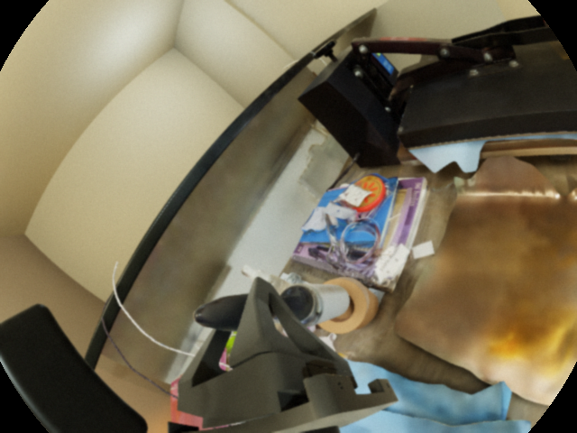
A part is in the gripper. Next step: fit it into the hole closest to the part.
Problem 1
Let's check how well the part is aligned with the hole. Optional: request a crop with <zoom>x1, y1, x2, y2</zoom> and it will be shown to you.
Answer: <zoom>270, 260, 380, 370</zoom>
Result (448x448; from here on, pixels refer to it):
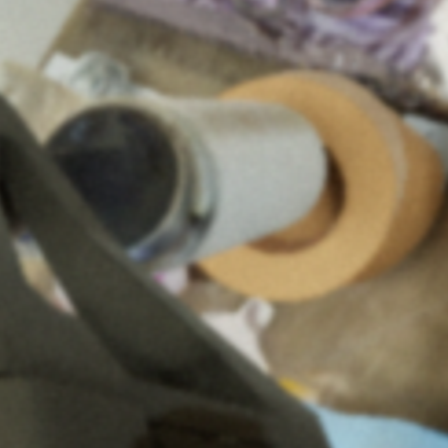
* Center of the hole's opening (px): (279, 191)
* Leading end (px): (262, 166)
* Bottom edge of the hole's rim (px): (278, 255)
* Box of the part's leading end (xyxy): [199, 101, 327, 231]
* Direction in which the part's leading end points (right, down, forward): [0.48, 0.29, 0.83]
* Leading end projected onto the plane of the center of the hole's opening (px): (267, 163)
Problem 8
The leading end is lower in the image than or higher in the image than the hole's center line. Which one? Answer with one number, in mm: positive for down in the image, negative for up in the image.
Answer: -9
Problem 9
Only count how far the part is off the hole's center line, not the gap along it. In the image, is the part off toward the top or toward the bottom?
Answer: Top
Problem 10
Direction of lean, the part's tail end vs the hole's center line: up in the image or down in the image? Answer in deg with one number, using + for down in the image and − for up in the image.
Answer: -6
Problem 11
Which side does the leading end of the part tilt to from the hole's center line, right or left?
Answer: Right
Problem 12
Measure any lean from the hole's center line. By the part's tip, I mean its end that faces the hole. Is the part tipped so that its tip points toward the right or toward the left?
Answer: Its tip points toward the right.
